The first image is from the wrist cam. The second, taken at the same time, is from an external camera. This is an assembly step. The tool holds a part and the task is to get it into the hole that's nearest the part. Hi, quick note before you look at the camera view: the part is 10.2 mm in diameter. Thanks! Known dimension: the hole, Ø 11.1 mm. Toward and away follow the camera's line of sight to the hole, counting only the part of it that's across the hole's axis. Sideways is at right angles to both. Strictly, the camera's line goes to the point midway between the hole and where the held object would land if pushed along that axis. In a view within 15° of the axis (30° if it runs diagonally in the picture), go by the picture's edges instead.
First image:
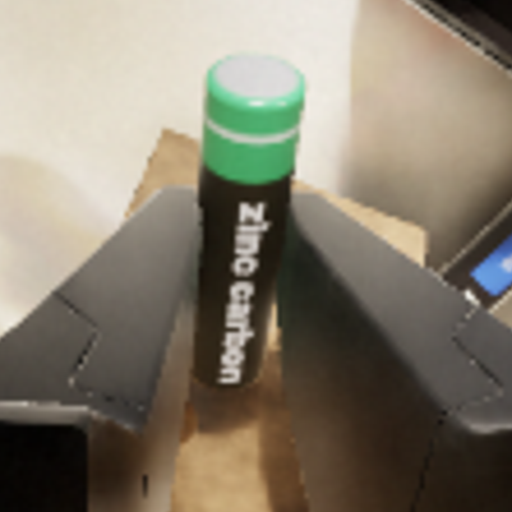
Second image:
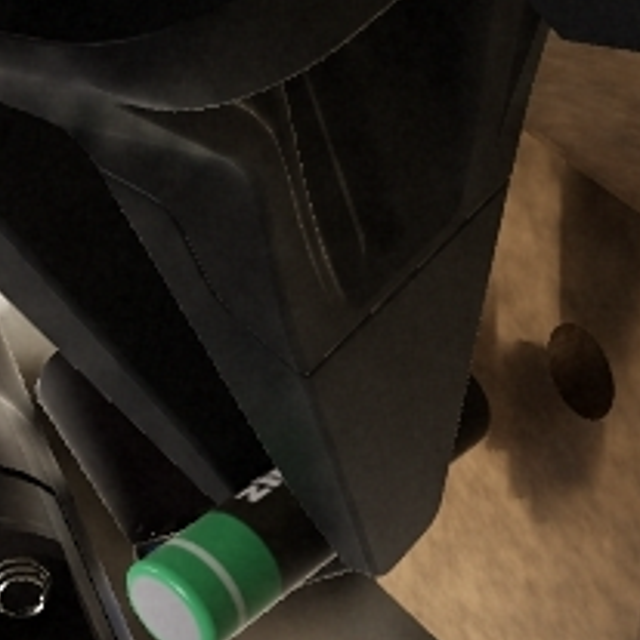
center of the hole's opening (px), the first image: (158,414)
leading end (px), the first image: (223,368)
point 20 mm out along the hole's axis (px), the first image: (205,325)
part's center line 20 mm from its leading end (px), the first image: (236,255)
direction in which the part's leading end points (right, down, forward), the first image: [-0.03, 0.83, 0.55]
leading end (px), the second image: (461,394)
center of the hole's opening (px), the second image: (580,372)
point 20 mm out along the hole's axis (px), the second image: (437,436)
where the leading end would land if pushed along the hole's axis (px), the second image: (551,355)
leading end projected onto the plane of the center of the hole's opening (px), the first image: (191,423)
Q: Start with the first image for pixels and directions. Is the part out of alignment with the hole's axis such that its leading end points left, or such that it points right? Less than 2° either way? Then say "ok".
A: right
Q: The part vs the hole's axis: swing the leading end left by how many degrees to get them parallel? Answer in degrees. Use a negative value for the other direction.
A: 14
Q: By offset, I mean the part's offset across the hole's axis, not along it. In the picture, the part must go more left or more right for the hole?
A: More left
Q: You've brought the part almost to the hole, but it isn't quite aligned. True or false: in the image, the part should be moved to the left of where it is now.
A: True
